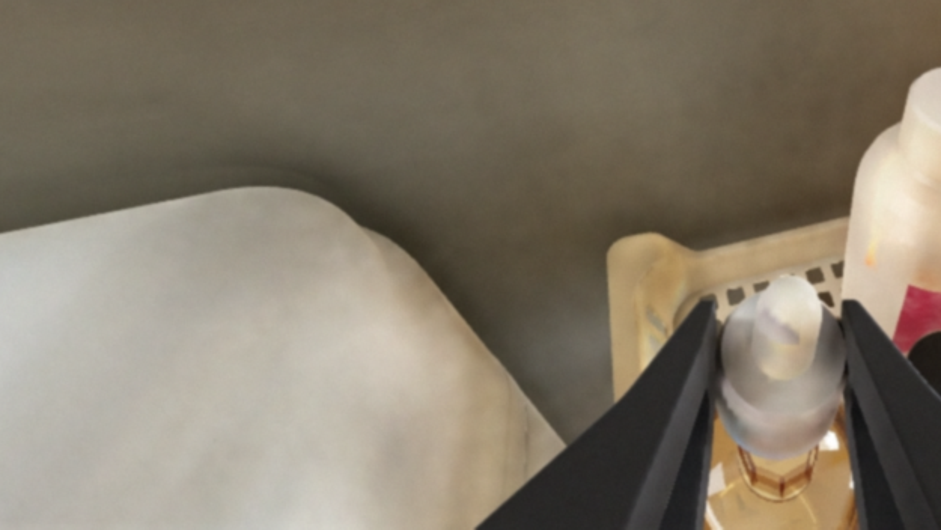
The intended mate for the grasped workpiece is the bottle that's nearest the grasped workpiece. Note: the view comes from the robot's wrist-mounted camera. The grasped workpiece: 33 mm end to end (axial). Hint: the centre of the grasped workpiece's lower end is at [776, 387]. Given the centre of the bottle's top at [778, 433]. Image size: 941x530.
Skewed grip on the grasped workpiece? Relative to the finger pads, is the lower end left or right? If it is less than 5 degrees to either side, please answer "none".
none
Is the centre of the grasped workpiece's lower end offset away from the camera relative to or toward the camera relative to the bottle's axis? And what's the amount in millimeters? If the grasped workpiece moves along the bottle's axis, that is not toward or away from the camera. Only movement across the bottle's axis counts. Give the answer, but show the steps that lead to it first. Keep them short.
Lower end at [776, 387], bottle at [778, 433]
Gap along the axis ≈ 32.2 mm
Pushed straight on, it lands at [777, 441]
Its miss has a component of 8.1 px toward the camera
Scale that way ≈ 4.8 px/mm
Offset = 8.1 / 4.8 = 1.7 mm
So: toward, 1.7 mm
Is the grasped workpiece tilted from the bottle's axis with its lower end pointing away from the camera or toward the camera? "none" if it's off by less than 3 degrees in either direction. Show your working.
If it were straight, the grasped workpiece would be seen about 20° from end-on
It's seen about 20° from end-on
Its top leans 20 - 20 = 0°
So: none
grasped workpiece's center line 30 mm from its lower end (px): [777, 314]
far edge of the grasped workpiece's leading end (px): [776, 325]
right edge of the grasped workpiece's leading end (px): [839, 387]
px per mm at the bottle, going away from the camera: 4.8
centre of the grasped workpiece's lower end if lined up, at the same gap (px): [777, 378]
